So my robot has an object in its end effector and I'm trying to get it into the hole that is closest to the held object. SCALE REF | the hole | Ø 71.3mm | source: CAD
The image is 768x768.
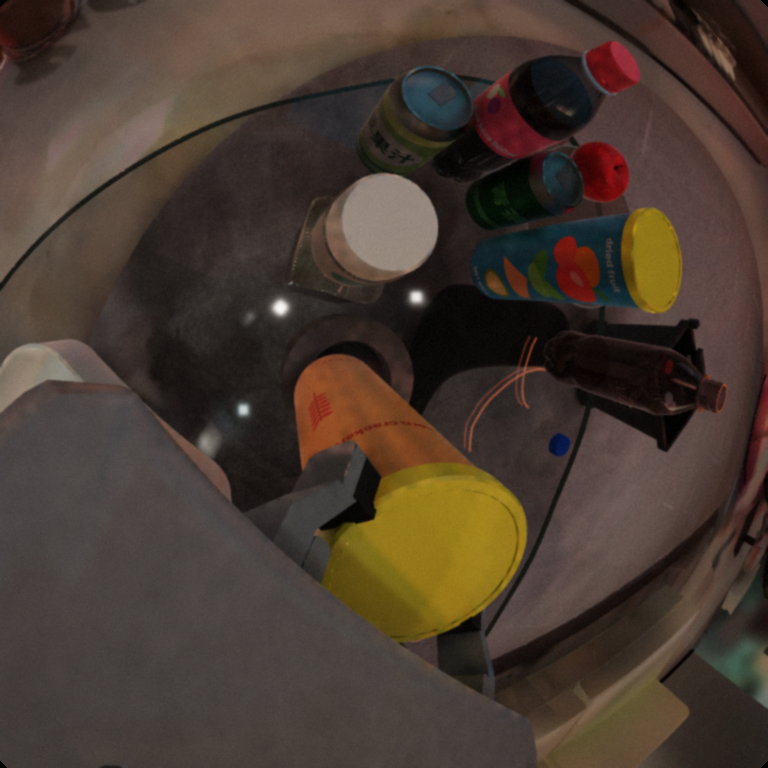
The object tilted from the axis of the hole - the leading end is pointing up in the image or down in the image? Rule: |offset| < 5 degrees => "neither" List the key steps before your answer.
Leading end at [337, 395]
50 mm back along its center line: [347, 417]
If it were straight, that would be at [351, 414]
The difference has a component of 2.2 px down in the image
At about 1.44 px/mm, that's 2.2 / 1.44 = 1.5 mm
Its tail end leans asin(1.5 / 50) = 2° that way, so its leading end points up in the image
So: neither
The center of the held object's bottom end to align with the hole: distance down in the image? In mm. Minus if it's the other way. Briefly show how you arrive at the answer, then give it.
Leading end at [337, 395], hole at [350, 384]
Gap along the axis ≈ 12.9 mm
Pushed straight in, it lands at [334, 392]
Its miss has a component of 6.8 px down in the image
Scale that way ≈ 1.18 px/mm
Offset = 6.8 / 1.18 = 5.8 mm
So: -5.8
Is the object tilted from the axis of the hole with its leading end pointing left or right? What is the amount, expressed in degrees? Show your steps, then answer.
Leading end at [337, 395]
50 mm back along its center line: [347, 417]
If it were straight, that would be at [351, 414]
The difference has a component of 3.7 px left
At about 1.48 px/mm, that's 3.7 / 1.48 = 2.5 mm
Its tail end leans asin(2.5 / 50) = 3° that way, so its leading end points right
So: Right, 3 degrees
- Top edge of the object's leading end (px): [336, 353]
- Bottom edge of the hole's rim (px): [351, 425]
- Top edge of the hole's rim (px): [349, 340]
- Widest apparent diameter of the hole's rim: 86 px
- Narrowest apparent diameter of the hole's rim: 81 px
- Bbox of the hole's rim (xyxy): [307, 340, 391, 425]
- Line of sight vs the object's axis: 18 degrees
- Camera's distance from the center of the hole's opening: 30.6 cm
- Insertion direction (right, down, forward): [-0.31, -0.22, 0.93]
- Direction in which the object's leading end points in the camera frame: [-0.26, -0.25, 0.93]
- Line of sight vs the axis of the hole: 18 degrees
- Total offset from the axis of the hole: 15.0 mm
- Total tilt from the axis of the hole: 3 degrees
